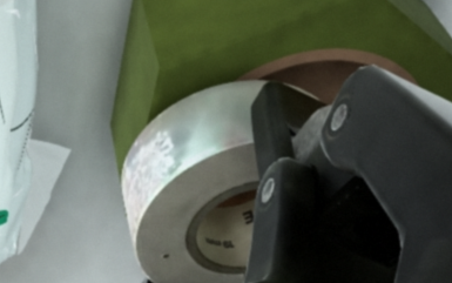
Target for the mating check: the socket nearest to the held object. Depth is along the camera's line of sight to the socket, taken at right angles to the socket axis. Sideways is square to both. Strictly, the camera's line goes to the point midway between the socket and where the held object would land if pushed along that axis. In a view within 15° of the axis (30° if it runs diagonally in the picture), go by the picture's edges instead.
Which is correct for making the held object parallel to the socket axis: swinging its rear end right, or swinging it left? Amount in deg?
1 deg left
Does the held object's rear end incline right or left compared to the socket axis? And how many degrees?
1 deg right
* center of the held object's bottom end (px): (231, 169)
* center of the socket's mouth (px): (302, 155)
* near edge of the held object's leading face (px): (197, 90)
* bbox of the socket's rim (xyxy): [188, 60, 414, 233]
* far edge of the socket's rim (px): (324, 223)
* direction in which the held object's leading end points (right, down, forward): [-0.17, -0.69, 0.70]
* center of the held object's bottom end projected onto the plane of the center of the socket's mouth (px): (230, 166)
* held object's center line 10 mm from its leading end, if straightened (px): (241, 199)
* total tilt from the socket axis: 1 deg
